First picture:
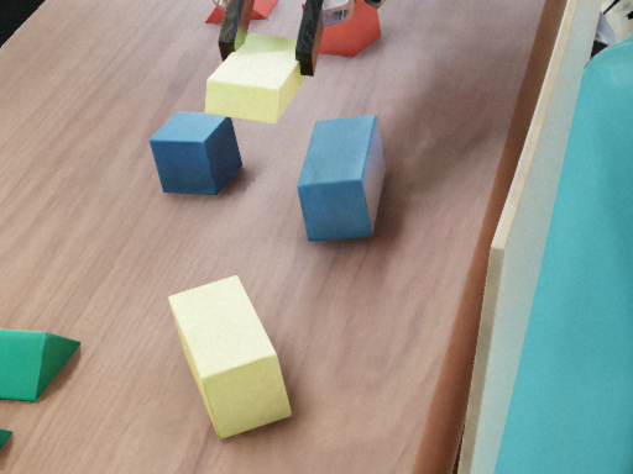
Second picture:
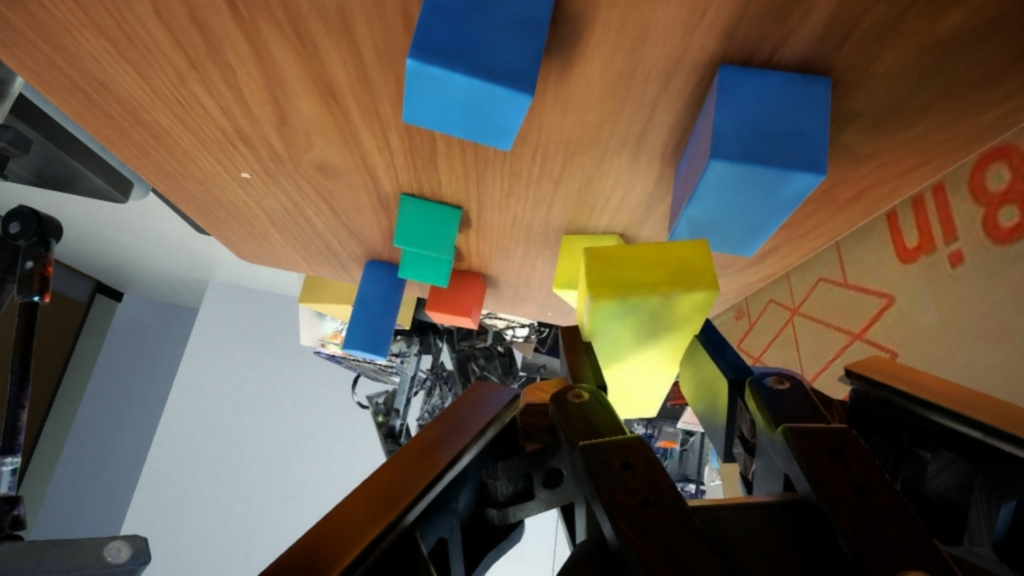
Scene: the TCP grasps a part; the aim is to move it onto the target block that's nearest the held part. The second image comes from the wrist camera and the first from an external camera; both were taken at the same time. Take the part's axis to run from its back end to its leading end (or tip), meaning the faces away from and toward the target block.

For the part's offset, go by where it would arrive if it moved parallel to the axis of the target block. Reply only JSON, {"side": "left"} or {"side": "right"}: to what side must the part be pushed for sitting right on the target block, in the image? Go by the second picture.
{"side": "right"}
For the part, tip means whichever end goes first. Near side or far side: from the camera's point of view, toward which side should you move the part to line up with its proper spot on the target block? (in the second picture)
Near side
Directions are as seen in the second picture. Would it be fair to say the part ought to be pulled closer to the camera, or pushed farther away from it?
pulled
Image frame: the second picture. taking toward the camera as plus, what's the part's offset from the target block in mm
-5.4 mm
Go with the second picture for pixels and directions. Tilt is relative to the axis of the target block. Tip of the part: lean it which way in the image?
Right
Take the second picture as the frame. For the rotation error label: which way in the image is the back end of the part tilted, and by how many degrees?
Right, 16°
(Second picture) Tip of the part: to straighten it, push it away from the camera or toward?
Toward
